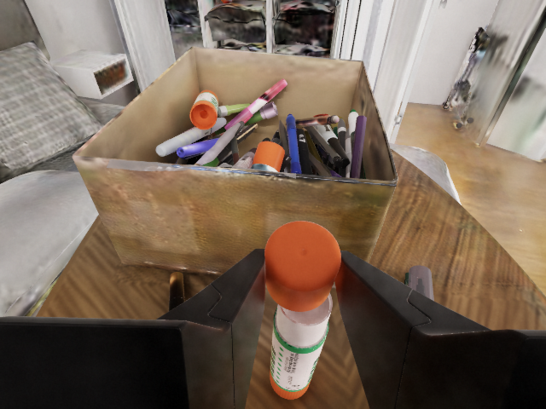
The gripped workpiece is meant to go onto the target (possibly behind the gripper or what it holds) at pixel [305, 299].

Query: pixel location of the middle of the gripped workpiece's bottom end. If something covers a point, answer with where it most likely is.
(298, 278)
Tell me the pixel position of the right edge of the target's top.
(332, 305)
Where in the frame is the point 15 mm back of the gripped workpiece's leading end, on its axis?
(301, 262)
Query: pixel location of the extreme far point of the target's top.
(309, 277)
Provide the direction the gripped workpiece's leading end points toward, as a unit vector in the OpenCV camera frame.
[0.01, 0.58, 0.81]
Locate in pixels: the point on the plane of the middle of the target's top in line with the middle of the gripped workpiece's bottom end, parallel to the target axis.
(295, 297)
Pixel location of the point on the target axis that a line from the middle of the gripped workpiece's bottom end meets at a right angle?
(309, 280)
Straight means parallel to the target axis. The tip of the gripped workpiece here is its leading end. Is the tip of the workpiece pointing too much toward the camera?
No
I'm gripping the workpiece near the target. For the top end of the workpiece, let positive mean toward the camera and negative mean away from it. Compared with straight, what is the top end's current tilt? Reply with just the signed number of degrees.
12
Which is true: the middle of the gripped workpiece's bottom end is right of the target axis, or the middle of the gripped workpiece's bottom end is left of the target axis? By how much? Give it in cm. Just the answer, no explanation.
0.43 cm left
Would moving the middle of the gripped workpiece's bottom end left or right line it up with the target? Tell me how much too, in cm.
0.43 cm right
